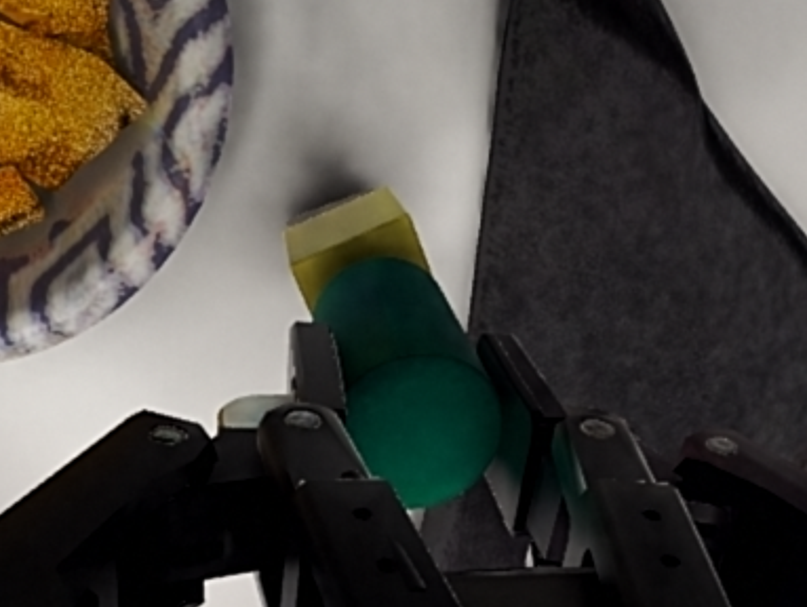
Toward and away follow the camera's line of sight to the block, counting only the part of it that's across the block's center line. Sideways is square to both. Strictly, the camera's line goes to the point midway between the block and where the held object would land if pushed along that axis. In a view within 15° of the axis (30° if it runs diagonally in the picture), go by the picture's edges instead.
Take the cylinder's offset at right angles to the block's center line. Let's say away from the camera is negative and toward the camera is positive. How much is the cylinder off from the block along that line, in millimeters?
-3.4 mm
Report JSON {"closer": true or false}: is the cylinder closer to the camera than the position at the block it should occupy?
{"closer": false}
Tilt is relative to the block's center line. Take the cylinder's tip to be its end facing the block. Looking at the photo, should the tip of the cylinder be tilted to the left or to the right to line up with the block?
To the left.
